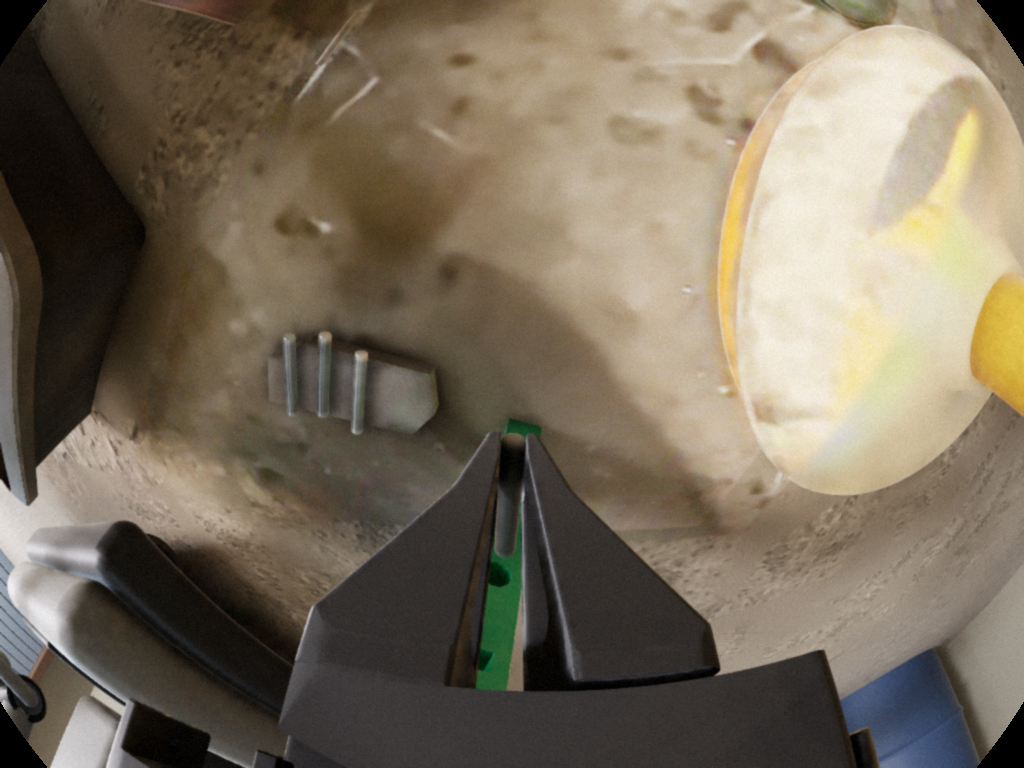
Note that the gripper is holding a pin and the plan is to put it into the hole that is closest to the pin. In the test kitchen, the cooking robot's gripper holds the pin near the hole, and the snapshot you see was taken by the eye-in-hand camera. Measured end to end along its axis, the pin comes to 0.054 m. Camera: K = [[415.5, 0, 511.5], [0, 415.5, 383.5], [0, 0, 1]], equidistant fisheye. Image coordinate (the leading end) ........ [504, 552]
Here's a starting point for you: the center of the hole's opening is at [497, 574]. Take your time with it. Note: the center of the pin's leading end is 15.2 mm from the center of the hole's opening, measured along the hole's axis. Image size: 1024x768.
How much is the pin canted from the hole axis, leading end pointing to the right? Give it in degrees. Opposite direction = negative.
9.0
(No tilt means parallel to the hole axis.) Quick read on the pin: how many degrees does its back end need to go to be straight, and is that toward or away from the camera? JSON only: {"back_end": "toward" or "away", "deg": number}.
{"back_end": "away", "deg": 5.9}
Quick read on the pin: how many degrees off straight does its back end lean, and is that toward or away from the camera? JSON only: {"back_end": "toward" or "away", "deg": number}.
{"back_end": "toward", "deg": 5.9}
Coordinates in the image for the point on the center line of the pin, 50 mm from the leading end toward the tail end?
[512, 450]
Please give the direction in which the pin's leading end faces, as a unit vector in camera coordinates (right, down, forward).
[-0.06, 0.84, 0.55]
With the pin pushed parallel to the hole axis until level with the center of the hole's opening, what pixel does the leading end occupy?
[495, 574]
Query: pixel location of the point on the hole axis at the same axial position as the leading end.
[506, 551]
